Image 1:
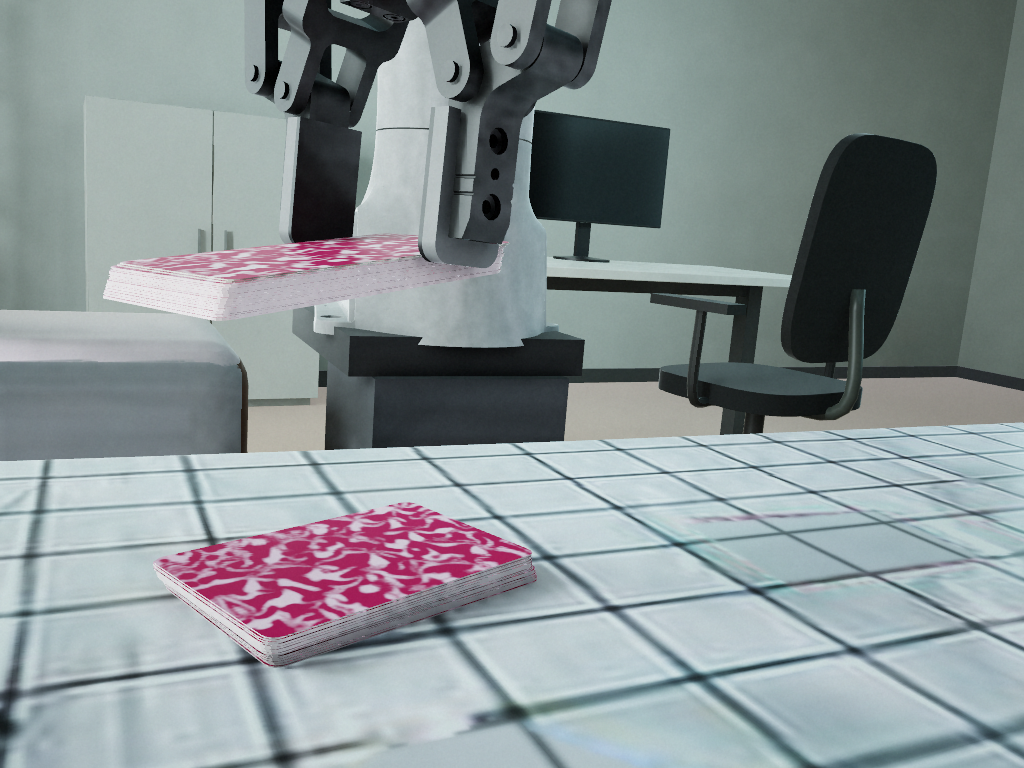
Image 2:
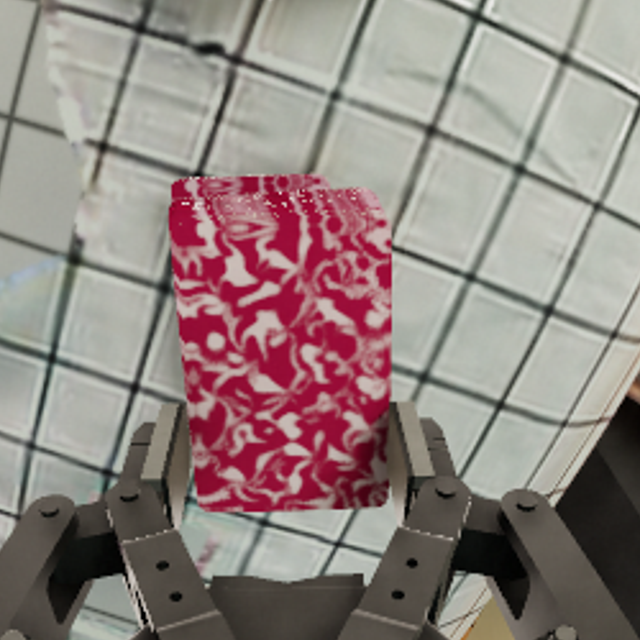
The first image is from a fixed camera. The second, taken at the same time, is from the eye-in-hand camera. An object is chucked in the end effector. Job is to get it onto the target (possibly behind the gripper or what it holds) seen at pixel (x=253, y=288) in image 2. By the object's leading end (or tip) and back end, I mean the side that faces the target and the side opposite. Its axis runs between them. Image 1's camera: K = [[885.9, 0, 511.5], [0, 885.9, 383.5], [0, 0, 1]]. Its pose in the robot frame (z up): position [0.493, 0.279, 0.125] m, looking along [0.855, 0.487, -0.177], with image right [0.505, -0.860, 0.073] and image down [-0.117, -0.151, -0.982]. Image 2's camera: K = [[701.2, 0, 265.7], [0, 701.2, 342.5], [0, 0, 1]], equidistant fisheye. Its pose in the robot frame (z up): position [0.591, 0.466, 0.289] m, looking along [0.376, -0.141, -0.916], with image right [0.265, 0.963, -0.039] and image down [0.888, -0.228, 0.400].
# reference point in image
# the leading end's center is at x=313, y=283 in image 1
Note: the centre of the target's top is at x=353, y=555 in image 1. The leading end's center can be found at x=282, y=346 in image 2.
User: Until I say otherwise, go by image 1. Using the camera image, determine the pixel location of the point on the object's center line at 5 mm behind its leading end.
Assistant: x=311, y=264
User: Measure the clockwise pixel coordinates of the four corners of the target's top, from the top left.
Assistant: x=146, y=559, x=407, y=499, x=539, y=551, x=270, y=641
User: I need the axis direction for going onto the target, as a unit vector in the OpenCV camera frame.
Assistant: [-0.07, 0.98, 0.18]
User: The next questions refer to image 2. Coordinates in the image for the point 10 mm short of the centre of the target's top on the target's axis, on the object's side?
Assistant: x=251, y=297
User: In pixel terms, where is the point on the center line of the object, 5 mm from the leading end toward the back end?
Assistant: x=281, y=351
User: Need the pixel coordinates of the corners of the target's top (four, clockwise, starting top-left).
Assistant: x=168, y=179, x=326, y=172, x=330, y=388, x=189, y=391
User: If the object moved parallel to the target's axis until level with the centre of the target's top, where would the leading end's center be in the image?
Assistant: x=285, y=269
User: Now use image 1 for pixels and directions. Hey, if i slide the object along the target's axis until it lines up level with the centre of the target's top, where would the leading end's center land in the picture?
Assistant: x=304, y=547
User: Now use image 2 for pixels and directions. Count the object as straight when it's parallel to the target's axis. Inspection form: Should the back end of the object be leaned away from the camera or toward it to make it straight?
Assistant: The back end should be leaned 7° away from the camera.
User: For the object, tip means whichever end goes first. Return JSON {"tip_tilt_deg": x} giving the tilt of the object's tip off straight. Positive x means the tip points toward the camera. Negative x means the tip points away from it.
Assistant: {"tip_tilt_deg": -7}
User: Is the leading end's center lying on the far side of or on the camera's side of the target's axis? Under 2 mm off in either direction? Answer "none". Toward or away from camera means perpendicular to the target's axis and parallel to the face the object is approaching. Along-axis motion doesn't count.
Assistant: Camera's side
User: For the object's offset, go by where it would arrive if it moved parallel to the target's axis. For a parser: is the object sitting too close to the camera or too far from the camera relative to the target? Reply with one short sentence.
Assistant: It is too close to the camera.
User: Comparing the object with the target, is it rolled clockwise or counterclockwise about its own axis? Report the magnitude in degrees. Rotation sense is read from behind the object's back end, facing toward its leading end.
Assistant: Counterclockwise, 1°
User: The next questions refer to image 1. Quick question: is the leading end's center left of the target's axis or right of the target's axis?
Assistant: Left
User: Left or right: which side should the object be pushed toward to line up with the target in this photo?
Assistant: right
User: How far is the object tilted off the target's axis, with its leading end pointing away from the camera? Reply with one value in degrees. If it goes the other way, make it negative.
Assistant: 4
